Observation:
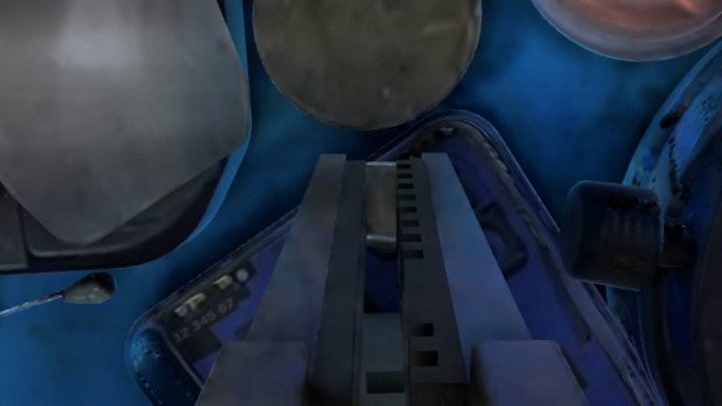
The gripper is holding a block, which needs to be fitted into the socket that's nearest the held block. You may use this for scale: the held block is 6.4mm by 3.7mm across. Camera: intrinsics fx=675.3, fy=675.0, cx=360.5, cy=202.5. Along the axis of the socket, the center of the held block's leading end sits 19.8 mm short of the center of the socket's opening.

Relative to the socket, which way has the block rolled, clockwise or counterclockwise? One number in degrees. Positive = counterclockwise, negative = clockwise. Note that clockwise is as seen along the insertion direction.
-11
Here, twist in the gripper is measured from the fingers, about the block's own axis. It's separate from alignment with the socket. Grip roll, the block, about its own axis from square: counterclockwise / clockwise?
Clockwise
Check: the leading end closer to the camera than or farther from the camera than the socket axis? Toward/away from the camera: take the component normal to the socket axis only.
Farther
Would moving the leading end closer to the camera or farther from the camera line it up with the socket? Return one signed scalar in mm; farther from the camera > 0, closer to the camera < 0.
-3.7
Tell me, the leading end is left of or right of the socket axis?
Left
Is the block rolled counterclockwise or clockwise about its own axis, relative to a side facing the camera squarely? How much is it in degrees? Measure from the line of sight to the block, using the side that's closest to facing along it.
9° clockwise
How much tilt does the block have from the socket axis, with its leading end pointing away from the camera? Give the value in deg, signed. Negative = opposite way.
1
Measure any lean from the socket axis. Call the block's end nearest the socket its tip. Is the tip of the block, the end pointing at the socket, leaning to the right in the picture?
No
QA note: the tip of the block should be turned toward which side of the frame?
Right
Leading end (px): (384, 246)
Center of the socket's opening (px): (400, 381)
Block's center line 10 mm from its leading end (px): (384, 180)
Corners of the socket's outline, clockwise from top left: (365, 372), (433, 370), (438, 392), (365, 393)
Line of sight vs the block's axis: 76°
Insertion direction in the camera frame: [0.03, 0.99, 0.16]
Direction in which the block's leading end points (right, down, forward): [0.00, 0.99, 0.17]
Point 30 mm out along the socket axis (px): (396, 182)
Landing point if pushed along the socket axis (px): (387, 371)
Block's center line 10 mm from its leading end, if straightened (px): (382, 180)
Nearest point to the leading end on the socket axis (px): (397, 252)
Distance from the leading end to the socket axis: 4.2 mm
